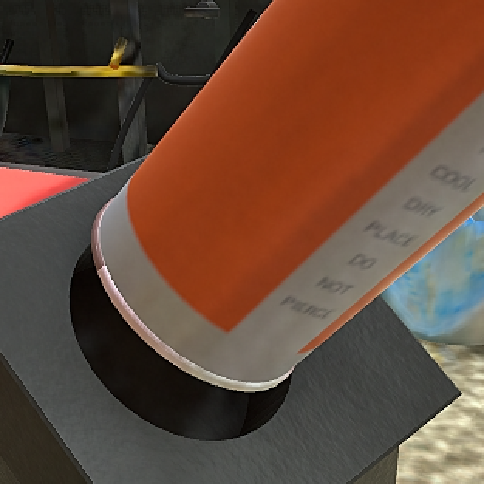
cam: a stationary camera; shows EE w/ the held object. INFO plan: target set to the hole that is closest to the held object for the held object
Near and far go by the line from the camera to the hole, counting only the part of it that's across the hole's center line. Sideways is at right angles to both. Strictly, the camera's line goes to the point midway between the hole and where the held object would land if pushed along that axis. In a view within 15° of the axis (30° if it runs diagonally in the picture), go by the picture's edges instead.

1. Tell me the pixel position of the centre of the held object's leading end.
(194, 290)

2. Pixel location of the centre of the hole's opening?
(184, 324)

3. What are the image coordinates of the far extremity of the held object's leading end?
(237, 247)

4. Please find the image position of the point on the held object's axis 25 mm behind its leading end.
(254, 228)

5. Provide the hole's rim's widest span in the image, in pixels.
252

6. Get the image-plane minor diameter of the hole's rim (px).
186

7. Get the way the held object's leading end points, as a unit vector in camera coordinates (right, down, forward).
[-0.47, 0.59, 0.66]

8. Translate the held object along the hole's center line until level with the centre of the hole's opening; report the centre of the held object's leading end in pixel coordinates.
(180, 304)

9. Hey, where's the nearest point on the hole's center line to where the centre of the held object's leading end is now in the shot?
(198, 311)

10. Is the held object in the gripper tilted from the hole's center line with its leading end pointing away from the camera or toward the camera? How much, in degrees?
14 degrees toward

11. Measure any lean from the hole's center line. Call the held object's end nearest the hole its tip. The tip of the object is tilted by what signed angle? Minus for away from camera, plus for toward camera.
+14°

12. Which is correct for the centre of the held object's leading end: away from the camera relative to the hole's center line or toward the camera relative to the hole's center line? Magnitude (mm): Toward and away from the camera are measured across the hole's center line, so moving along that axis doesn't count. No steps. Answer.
4.5 mm away

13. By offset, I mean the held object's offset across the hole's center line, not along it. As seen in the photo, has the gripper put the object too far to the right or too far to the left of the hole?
It has put it too far to the left.

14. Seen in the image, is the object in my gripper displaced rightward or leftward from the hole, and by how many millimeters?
Leftward, 4.5 mm

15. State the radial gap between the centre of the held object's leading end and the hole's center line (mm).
6.4
